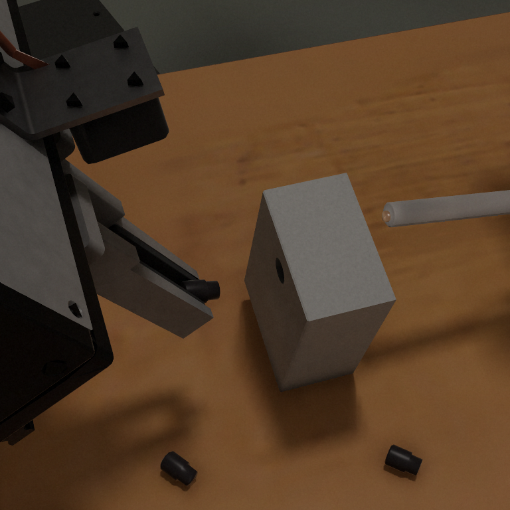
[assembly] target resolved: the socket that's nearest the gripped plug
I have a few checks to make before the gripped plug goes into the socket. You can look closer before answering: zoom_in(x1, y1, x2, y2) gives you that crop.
zoom_in(170, 210, 310, 350)
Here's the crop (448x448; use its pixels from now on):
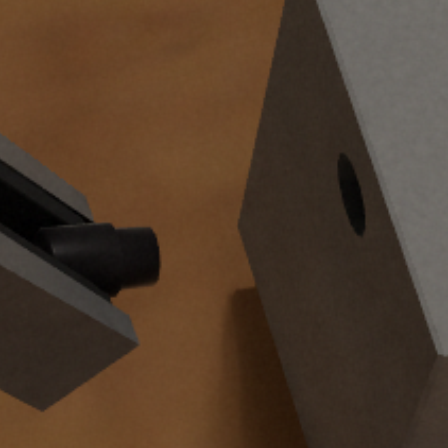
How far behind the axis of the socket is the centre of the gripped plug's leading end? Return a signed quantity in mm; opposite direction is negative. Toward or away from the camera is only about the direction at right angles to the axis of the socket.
+0.9
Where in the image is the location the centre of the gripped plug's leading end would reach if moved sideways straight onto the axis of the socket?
(148, 242)
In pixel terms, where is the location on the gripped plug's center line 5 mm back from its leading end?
(106, 260)
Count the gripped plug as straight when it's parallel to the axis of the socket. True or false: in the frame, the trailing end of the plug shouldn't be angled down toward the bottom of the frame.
False
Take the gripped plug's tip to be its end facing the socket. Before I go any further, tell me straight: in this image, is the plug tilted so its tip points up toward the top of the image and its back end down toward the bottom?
No
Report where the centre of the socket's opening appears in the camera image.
(351, 194)
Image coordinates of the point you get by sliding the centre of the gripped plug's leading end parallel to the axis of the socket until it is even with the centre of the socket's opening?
(352, 208)
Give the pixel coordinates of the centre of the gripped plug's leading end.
(150, 256)
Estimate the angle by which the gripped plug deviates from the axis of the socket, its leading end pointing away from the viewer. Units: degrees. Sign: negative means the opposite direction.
+10.0
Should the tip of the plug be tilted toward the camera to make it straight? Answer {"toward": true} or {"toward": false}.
{"toward": true}
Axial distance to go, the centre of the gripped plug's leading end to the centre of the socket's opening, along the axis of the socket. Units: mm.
23.0 mm
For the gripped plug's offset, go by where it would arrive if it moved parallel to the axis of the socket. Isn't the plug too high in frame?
No
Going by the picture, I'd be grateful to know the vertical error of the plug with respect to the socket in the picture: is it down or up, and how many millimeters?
Down, 1.5 mm
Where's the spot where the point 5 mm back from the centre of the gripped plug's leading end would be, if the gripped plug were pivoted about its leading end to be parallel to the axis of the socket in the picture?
(105, 266)
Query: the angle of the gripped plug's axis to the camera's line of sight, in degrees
70.8 degrees
